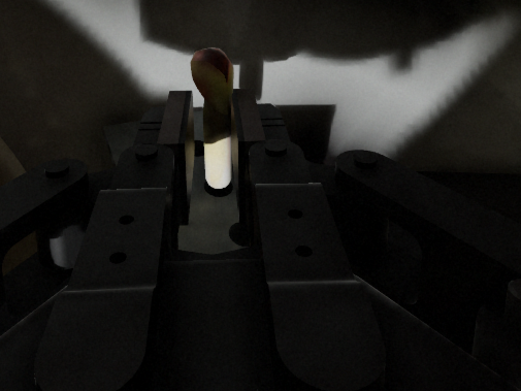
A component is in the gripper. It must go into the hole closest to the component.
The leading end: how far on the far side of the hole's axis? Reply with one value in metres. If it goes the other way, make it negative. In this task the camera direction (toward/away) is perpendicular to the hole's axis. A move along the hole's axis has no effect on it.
+0.0006

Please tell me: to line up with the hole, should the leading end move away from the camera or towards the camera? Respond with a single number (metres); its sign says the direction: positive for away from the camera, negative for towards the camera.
-0.0006

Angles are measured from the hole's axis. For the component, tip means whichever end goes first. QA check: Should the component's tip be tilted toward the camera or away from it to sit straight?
The tip should be tilted 12° toward the camera.

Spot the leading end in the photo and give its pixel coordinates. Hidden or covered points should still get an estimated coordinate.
x=218, y=179

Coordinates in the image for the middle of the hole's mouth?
x=218, y=186

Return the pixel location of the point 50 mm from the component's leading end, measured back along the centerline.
x=215, y=67

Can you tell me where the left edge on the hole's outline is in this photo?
x=203, y=184

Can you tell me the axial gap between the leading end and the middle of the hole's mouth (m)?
0.0024 m

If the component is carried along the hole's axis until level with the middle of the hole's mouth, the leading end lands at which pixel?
x=218, y=185

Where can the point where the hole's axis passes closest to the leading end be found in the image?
x=219, y=181
